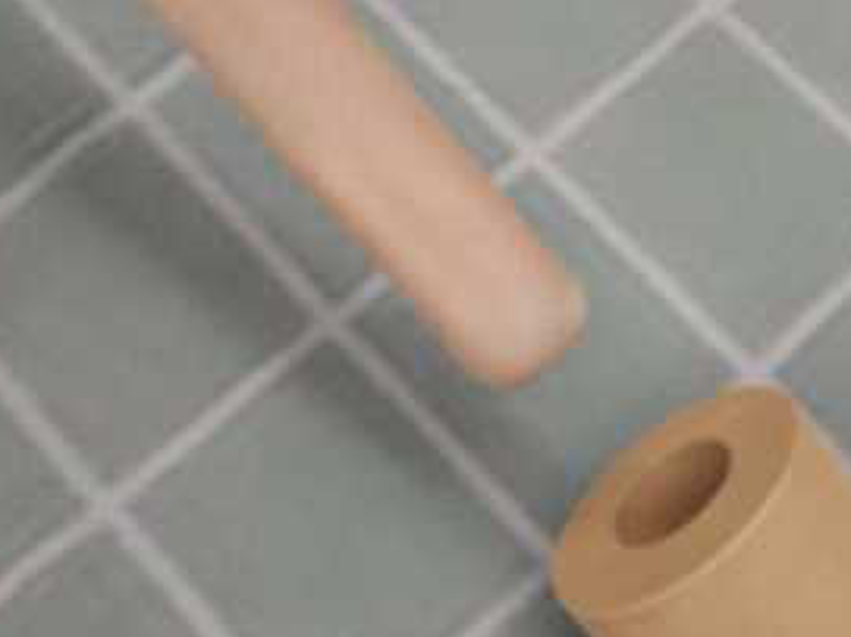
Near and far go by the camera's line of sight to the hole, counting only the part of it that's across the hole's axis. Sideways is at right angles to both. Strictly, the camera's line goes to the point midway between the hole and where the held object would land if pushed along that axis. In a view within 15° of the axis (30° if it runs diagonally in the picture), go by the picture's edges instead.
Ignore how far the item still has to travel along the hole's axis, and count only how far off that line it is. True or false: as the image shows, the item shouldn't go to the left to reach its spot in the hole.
True
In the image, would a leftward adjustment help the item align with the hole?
No
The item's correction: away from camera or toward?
Toward the camera.
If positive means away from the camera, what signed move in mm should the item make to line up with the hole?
-6 mm
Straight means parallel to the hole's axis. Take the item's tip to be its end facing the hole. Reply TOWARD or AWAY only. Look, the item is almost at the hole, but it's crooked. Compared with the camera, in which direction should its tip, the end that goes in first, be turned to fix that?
AWAY
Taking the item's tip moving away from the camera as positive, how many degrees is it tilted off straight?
-6°
